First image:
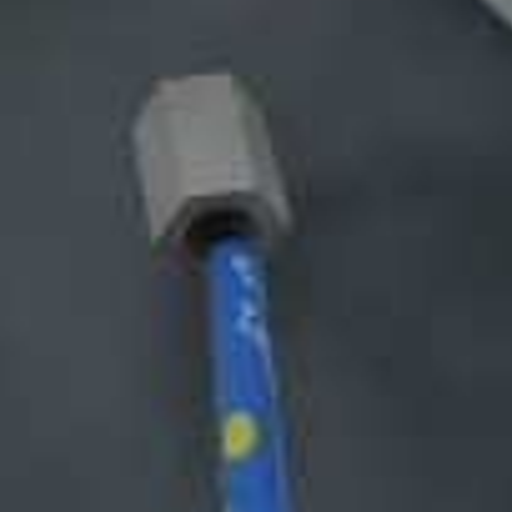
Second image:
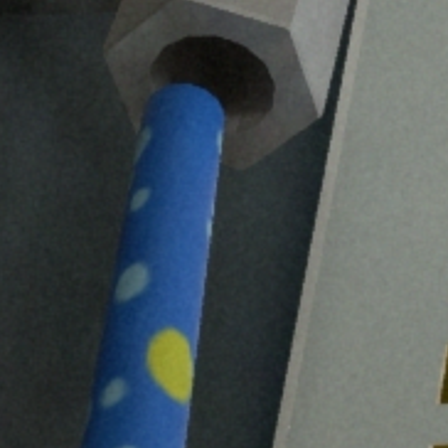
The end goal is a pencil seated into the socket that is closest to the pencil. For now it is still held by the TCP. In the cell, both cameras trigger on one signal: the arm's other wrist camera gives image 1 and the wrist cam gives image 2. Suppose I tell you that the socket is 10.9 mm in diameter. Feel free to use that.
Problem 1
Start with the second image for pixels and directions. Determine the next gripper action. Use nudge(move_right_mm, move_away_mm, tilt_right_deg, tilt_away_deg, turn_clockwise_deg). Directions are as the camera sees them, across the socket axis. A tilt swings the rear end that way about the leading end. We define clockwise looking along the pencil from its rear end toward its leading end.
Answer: nudge(1.5, -2.0, -5, 8, 0)
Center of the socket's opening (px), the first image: (222, 235)
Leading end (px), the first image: (232, 260)
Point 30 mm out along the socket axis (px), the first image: (257, 411)
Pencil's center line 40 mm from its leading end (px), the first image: (253, 480)
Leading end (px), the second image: (183, 117)
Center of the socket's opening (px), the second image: (212, 86)
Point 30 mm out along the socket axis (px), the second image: (135, 336)
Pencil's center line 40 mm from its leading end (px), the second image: (135, 432)
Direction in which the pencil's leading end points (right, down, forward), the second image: [-0.04, -0.53, 0.84]
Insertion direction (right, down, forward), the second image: [0.09, -0.62, 0.78]
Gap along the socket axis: 2.7 mm
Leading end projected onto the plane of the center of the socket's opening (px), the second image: (189, 97)
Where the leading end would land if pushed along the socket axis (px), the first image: (229, 246)
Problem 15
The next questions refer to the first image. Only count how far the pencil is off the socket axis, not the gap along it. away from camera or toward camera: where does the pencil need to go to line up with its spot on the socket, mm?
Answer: toward camera, 2.4 mm
